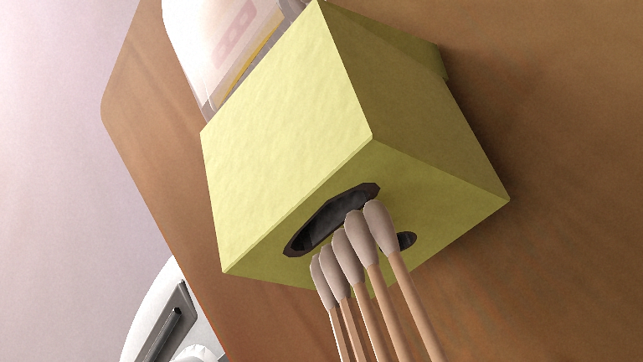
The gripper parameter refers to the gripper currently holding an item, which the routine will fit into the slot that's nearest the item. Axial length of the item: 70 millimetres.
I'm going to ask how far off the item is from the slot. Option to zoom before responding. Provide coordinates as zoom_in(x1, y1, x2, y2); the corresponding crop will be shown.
zoom_in(160, 32, 490, 362)
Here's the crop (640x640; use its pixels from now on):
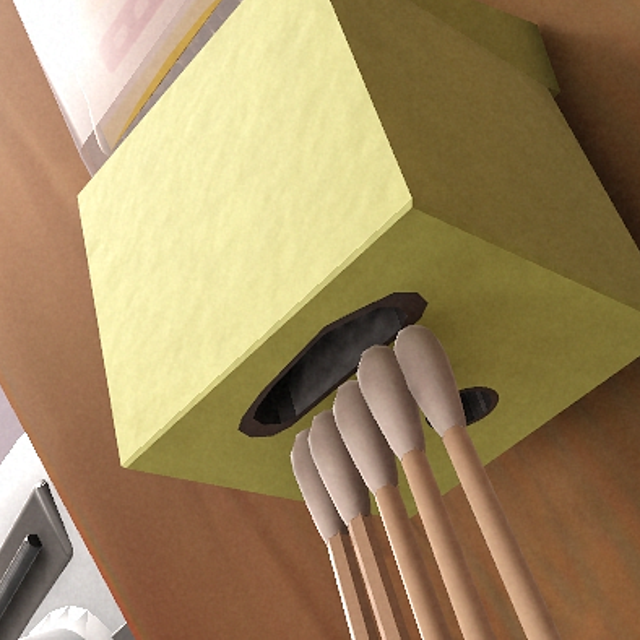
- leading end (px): (351, 381)
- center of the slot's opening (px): (321, 367)
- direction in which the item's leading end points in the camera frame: [-0.21, -0.62, 0.75]
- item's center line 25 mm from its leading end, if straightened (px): (429, 624)
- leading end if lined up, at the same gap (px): (328, 390)
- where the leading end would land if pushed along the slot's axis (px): (343, 358)
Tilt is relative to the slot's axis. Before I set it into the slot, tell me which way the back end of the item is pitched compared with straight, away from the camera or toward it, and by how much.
Toward the camera by 12°
